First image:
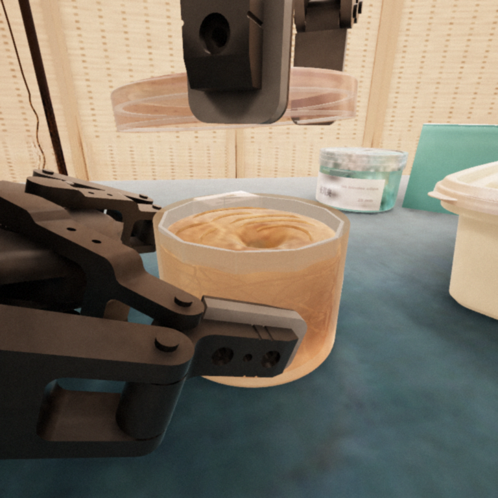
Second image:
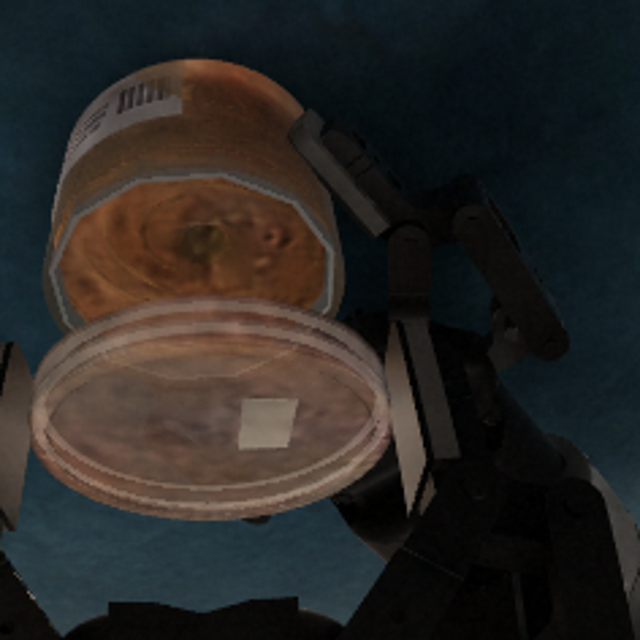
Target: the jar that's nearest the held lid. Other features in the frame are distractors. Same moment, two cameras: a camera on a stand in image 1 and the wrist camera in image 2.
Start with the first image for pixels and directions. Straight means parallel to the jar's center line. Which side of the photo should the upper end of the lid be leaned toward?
The right.
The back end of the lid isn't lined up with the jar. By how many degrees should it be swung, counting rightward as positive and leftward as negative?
+4°
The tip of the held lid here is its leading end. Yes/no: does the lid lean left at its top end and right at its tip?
yes
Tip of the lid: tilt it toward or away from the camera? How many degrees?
Away, 2°
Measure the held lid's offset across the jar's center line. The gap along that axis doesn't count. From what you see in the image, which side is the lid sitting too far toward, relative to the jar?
The left
